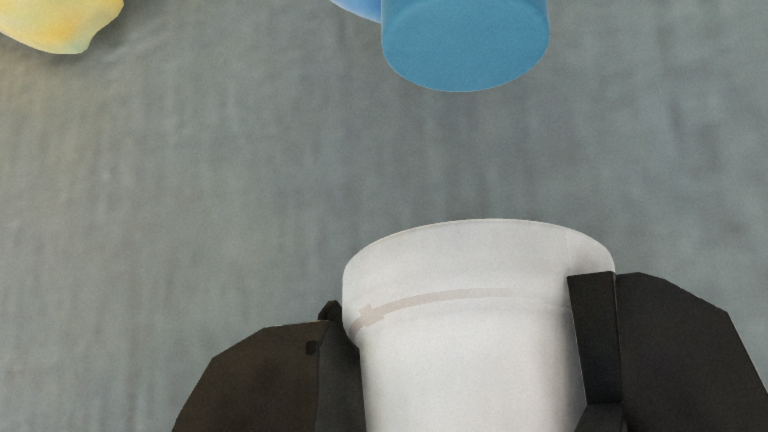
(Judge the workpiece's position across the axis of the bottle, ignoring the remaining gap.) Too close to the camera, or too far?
Too far.
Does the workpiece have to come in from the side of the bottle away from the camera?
Yes
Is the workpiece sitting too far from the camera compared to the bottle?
Yes
